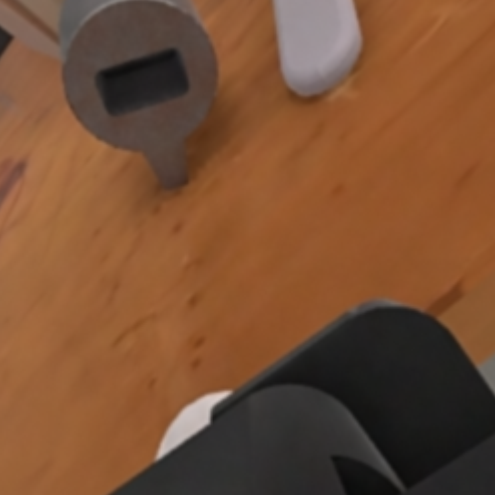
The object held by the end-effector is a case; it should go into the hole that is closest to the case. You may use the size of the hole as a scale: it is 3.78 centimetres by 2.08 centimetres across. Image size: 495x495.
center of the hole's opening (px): [143, 83]
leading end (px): [196, 407]
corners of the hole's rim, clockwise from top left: [90, 73], [179, 44], [191, 93], [109, 119]
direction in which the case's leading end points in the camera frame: [-0.49, -0.78, 0.38]
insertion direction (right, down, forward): [-0.21, -0.78, 0.59]
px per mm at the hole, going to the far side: 2.4
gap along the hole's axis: 15.57 cm
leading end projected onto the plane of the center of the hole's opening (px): [125, 88]
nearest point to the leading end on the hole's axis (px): [226, 398]
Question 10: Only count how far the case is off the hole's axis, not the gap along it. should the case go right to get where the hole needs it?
yes
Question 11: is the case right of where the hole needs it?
no
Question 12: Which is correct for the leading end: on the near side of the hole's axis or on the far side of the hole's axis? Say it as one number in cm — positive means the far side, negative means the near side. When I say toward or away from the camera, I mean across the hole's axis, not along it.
0.06
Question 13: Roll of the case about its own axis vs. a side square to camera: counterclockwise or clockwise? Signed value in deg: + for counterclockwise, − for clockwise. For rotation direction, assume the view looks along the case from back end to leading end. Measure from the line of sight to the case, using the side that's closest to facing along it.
-27
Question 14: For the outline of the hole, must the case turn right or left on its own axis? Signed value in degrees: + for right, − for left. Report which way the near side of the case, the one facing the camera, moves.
-27
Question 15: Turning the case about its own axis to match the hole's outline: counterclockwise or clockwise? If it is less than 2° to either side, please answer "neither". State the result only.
counterclockwise
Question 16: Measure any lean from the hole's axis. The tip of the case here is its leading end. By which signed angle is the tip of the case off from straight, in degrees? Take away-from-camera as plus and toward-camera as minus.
-12°
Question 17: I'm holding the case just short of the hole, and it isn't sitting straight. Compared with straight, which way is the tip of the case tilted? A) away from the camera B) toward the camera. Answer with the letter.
B
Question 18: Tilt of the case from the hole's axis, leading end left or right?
left
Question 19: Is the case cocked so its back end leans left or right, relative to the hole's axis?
right
